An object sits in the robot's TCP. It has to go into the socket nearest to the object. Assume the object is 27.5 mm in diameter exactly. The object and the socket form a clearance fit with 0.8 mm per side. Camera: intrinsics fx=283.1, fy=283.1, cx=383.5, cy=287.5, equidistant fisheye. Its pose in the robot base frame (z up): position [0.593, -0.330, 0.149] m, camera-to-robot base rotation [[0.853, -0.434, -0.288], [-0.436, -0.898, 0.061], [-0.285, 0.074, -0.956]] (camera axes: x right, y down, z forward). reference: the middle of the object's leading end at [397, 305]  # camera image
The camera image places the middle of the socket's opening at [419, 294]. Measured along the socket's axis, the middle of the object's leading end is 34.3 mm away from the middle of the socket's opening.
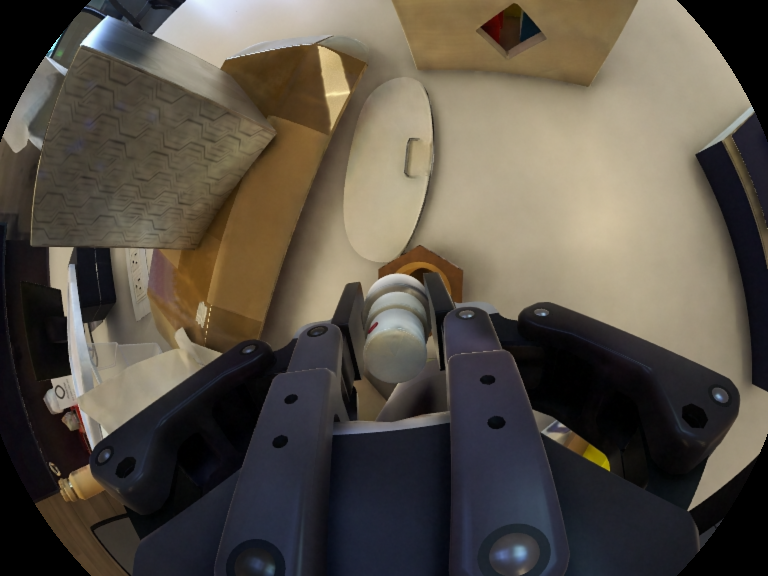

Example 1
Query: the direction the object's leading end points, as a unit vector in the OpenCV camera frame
[0.05, -0.26, 0.97]
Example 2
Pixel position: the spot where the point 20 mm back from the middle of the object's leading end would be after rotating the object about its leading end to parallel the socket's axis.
[384, 312]
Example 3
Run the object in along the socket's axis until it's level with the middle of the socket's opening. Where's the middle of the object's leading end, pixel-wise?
[412, 296]
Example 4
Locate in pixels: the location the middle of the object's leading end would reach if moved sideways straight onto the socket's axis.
[405, 302]
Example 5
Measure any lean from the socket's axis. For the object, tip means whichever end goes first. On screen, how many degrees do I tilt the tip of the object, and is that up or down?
10°, down
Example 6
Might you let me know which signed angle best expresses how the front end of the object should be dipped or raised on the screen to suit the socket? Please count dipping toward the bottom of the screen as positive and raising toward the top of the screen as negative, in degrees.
+10°
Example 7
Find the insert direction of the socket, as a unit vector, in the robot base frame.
[0.00, 0.00, -1.00]
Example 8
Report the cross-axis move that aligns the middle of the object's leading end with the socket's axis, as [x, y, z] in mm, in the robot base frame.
[3.6, -0.4, 0.0]
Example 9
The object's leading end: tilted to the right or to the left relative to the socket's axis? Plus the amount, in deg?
14° left
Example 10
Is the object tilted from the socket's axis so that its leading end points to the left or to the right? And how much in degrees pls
14° left
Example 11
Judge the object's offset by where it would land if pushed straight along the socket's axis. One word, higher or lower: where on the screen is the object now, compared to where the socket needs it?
lower
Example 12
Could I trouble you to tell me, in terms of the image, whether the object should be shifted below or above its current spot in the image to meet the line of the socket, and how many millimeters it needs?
Above, 1.3 mm
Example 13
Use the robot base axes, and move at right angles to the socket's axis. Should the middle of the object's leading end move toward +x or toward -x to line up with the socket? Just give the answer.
+x
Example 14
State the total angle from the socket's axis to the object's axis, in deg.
17
